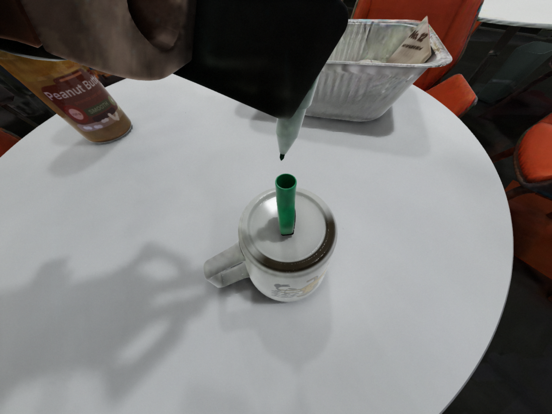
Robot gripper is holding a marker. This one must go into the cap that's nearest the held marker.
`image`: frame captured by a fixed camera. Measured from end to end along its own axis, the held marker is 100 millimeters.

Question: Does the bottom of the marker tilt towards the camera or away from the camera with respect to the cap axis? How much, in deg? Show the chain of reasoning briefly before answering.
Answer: Bottom at (281, 161)
10 mm back along its center line: (285, 141)
If it were straight, that would be at (280, 140)
The difference has a component of 0.7 px towards the camera
At about 1.71 px/mm, that's 0.7 / 1.71 = 0.4 mm
Its tail end leans asin(0.4 / 10) = 2° that way, so its bottom points away from the camera
Answer: Away, 2°
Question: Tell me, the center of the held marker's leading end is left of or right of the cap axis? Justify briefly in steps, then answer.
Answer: Bottom at (281, 161), cap at (285, 181)
Gap along the axis ≈ 13.7 mm
Pushed straight in, it lands at (281, 182)
Its miss has a component of 4.5 px left
Scale that way ≈ 2.03 px/mm
Offset = 4.5 / 2.03 = 2.2 mm
Answer: Left
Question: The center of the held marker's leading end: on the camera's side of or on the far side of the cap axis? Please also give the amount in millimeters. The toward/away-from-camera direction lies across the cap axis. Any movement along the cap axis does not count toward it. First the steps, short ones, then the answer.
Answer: Bottom at (281, 161), cap at (285, 181)
Gap along the axis ≈ 13.7 mm
Pushed straight in, it lands at (281, 182)
Its miss has a component of 1.3 px towards the camera
Scale that way ≈ 1.55 px/mm
Offset = 1.3 / 1.55 = 0.8 mm
Answer: Camera's side, 0.8 mm
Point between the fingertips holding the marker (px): (302, 60)
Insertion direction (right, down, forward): [0.04, 0.53, 0.84]
